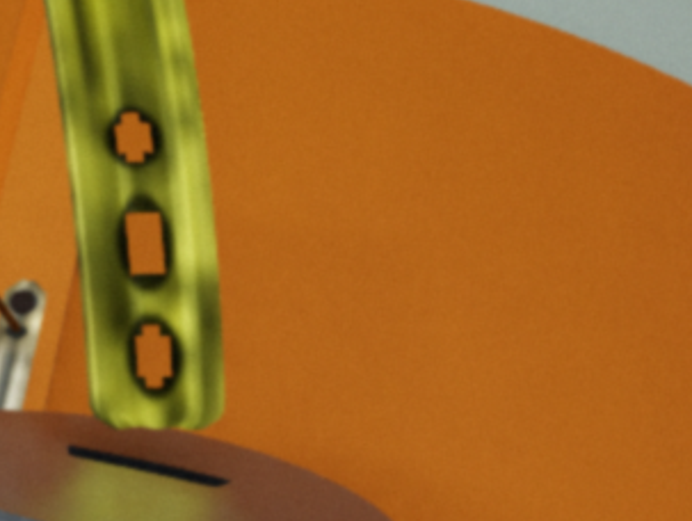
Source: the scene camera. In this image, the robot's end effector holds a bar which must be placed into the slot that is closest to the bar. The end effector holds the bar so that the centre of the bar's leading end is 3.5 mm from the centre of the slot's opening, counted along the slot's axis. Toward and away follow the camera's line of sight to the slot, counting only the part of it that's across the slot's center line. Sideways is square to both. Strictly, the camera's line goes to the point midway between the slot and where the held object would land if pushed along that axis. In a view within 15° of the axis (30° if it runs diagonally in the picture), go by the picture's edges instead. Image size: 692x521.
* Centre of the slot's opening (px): [145, 466]
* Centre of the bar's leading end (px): [156, 428]
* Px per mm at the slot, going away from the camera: 2.2
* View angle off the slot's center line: 78°
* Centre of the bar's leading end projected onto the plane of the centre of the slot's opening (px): [150, 462]
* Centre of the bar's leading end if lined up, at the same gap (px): [151, 430]
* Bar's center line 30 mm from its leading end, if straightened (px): [190, 124]
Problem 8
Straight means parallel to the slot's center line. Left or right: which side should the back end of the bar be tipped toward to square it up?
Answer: Right
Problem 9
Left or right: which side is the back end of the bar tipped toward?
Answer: Left
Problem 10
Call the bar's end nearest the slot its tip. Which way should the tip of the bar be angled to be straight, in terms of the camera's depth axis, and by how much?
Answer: Away from the camera, 2°
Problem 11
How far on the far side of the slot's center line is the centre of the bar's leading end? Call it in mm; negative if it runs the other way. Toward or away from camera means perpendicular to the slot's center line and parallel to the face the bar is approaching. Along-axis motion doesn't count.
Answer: 2
